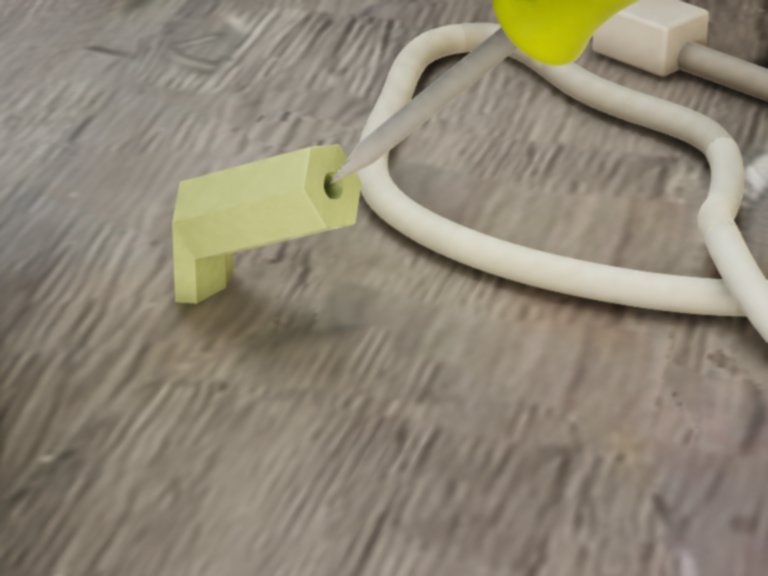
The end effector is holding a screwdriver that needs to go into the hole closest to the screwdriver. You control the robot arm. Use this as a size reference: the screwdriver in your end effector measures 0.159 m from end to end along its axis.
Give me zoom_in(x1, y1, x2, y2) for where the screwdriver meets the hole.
zoom_in(270, 100, 430, 260)
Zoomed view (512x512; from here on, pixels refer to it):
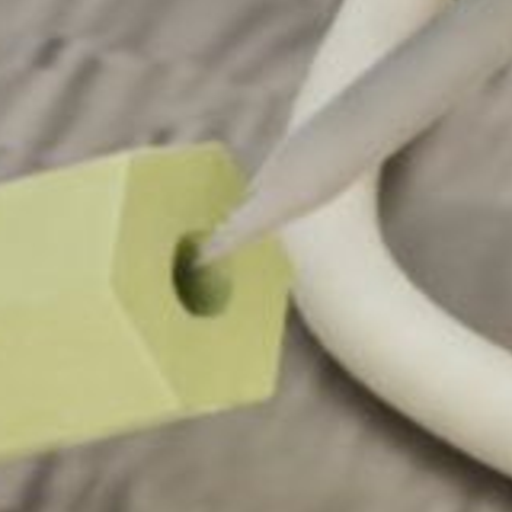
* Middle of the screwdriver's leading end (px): (208, 249)
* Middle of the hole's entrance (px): (202, 274)
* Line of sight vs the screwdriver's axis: 49°
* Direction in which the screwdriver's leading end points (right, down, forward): [-0.60, 0.44, 0.67]
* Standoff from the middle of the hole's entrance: 1.2 mm
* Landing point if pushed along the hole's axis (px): (195, 252)
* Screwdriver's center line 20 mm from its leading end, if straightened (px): (424, 194)

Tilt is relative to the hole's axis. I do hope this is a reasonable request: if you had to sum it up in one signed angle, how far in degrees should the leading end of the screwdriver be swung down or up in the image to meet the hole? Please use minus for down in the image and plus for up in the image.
+18°

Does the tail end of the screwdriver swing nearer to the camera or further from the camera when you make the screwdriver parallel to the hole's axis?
Further

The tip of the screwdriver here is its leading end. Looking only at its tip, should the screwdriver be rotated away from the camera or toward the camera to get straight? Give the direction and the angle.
Toward the camera, 6°

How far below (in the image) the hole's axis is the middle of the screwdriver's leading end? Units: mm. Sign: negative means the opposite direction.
-1.6

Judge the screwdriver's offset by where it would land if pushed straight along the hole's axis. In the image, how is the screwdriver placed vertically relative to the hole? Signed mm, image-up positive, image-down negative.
+1.6 mm
